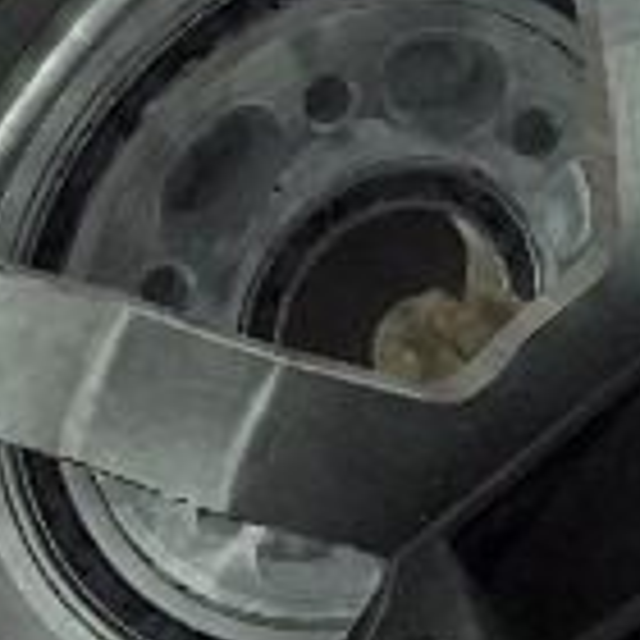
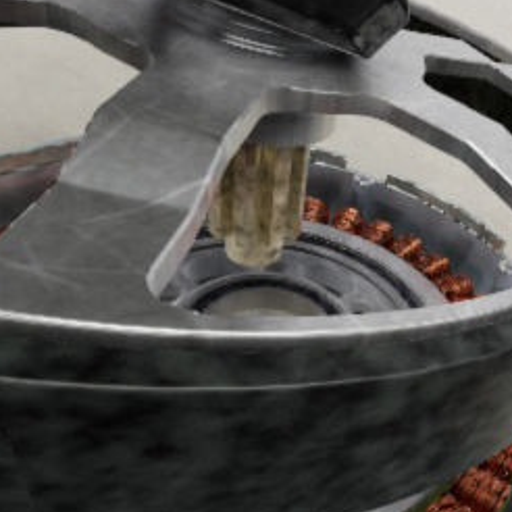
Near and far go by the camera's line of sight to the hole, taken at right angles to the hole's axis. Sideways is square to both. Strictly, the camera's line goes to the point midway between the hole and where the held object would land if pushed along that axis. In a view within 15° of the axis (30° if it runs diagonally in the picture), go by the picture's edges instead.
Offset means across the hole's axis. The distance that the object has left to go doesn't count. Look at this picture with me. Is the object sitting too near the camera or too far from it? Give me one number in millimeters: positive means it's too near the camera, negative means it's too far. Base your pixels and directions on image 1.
+4.7 mm
